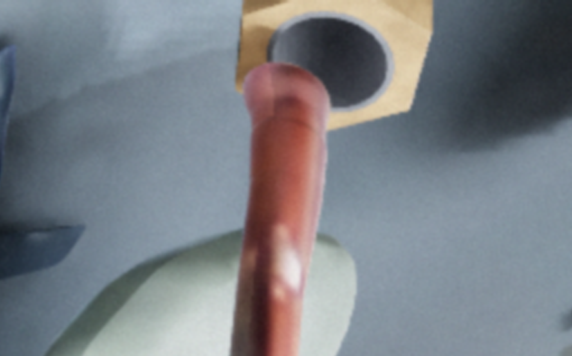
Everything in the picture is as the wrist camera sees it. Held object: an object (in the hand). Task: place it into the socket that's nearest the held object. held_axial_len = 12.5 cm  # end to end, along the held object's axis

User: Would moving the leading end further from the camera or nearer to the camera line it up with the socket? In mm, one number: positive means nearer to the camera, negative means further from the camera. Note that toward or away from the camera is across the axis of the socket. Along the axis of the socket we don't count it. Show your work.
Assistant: Leading end at (286, 87), socket at (329, 64)
Gap along the axis ≈ 3.6 mm
Pushed straight in, it lands at (288, 63)
Its miss has a component of 1.5 px further from the camera
Scale that way ≈ 6.16 px/mm
Offset = 1.5 / 6.16 = 0.2 mm
Answer: 0.2

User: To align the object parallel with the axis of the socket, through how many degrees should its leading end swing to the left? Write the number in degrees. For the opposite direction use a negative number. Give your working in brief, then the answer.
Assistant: Leading end at (286, 87)
30 mm back along its center line: (276, 317)
If it were straight, that would be at (268, 307)
The difference has a component of 8.4 px to the right
At about 9.48 px/mm, that's 8.4 / 9.48 = 0.9 mm
Its rear end leans asin(0.9 / 30) = 2° that way, so its leading end points to the left
Answer: -2

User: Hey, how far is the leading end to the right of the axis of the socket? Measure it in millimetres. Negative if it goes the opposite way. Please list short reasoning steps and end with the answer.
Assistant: Leading end at (286, 87), socket at (329, 64)
Gap along the axis ≈ 3.6 mm
Pushed straight in, it lands at (288, 63)
Its miss has a component of 41.1 px to the left
Scale that way ≈ 8.58 px/mm
Offset = 41.1 / 8.58 = 4.8 mm
Answer: -4.8

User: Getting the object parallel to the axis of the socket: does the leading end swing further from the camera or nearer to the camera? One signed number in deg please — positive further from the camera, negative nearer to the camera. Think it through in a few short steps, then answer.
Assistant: If it were straight, the object would be seen about 48° from end-on
It's seen about 52° from end-on
Its rear end leans 52 - 48 = 4° further from the camera, so its leading end points nearer to the camera
Answer: 4
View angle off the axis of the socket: 47°
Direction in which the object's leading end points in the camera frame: [0.05, -0.93, 0.37]
